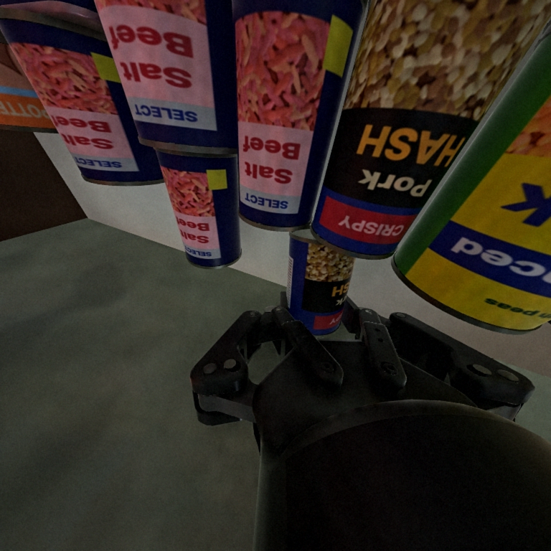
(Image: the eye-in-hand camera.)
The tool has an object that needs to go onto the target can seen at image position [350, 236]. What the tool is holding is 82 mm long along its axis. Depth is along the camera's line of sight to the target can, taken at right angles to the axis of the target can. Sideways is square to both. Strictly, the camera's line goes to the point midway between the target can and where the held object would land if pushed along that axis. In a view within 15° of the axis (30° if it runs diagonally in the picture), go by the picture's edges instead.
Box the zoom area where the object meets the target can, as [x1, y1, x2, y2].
[220, 120, 440, 340]
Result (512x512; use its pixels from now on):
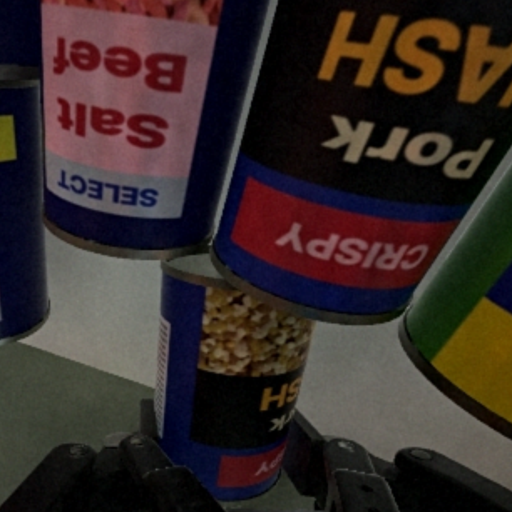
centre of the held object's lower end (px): (242, 260)
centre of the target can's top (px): (303, 270)
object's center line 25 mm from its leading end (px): (232, 331)
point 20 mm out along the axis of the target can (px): (279, 329)
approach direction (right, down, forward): [0.09, -0.76, -0.65]
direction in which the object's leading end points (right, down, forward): [0.02, -0.89, -0.45]
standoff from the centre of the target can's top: 6.5 mm
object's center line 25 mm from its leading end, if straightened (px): (223, 323)
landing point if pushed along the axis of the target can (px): (248, 240)
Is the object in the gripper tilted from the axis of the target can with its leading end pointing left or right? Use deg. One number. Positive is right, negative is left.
-9
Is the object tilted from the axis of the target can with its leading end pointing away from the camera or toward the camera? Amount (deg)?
away, 11°
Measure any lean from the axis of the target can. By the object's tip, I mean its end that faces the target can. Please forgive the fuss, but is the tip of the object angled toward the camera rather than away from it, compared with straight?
No
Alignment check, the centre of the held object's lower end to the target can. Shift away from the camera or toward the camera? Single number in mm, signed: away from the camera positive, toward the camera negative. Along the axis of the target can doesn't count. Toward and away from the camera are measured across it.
-11.9
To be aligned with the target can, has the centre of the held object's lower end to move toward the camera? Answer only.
yes
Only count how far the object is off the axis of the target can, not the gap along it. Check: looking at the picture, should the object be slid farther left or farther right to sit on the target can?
Farther right
